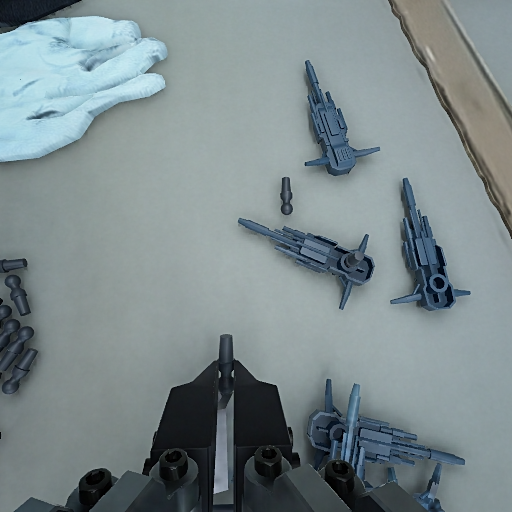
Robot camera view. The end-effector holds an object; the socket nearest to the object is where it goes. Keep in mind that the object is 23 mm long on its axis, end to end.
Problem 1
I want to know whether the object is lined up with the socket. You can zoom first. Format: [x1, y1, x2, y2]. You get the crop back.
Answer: [180, 320, 310, 450]
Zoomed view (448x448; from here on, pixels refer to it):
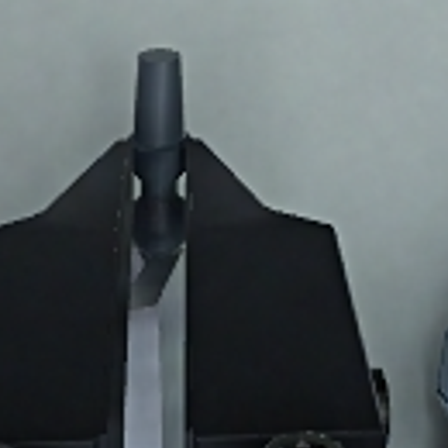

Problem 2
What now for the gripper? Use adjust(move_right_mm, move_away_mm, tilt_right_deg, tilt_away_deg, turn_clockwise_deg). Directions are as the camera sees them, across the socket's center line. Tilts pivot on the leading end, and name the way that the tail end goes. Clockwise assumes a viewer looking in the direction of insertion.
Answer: adjust(-8.2, -1.6, -2, -2, 0)
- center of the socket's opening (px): (85, 267)
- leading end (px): (159, 252)
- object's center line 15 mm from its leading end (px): (159, 125)
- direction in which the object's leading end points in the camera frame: [-0.01, 0.99, 0.11]
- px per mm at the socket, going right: 9.2

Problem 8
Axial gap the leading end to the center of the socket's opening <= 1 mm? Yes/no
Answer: yes
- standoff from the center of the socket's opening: 0 mm
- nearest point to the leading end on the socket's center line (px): (85, 266)
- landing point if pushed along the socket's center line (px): (159, 253)
